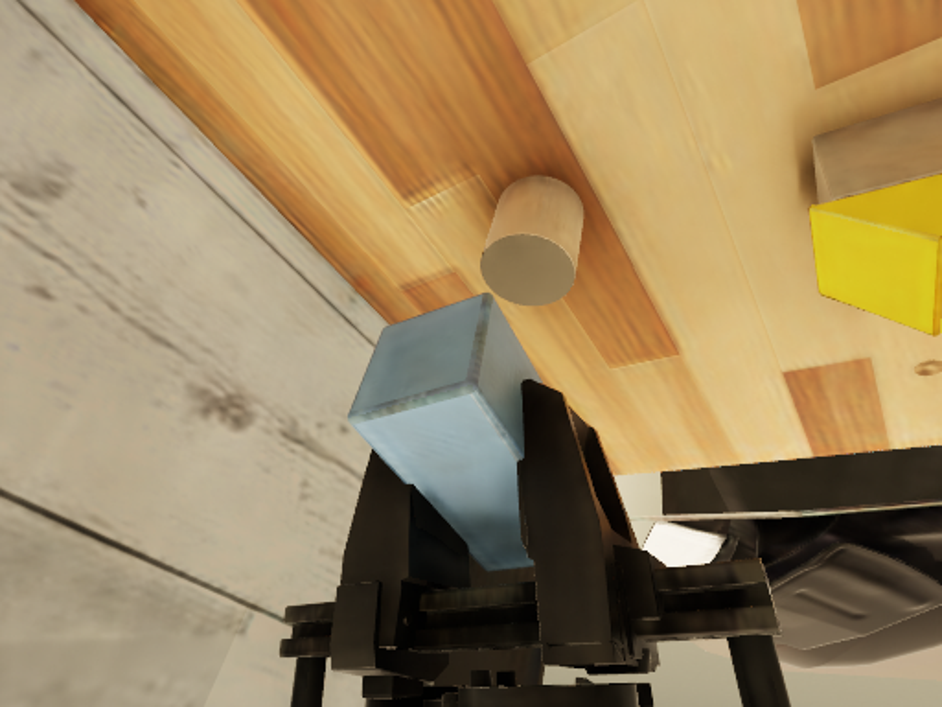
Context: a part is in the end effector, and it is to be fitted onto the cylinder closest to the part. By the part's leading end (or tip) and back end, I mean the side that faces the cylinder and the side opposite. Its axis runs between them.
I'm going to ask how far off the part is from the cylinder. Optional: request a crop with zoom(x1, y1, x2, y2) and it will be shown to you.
zoom(280, 220, 690, 630)
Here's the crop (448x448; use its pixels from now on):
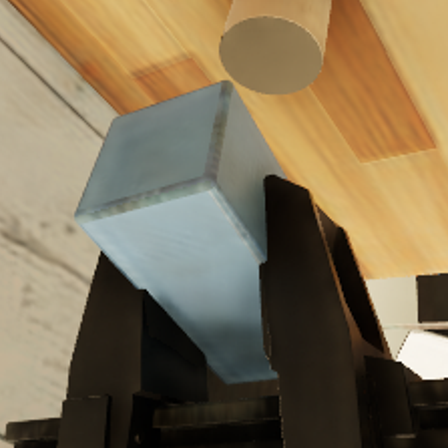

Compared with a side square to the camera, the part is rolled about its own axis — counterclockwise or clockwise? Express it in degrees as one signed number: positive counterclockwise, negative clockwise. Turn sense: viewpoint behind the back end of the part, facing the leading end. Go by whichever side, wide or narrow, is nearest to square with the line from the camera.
32.0

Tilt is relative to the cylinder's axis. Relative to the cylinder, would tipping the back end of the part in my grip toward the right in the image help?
No

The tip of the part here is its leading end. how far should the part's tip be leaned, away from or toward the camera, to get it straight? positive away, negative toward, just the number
-9.4°

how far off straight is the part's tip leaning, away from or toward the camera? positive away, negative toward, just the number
+9.4°

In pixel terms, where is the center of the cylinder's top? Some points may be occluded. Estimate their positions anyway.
[269, 58]

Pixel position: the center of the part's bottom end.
[234, 195]

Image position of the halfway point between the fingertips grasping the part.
[221, 212]

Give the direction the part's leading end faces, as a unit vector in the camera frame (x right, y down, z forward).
[0.14, -0.66, 0.74]

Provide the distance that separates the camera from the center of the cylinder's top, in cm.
16.4 cm

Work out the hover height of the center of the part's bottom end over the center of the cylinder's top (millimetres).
44.9 mm

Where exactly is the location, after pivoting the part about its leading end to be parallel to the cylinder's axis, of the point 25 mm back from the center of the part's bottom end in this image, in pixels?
[210, 296]

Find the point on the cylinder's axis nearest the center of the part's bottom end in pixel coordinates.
[239, 192]
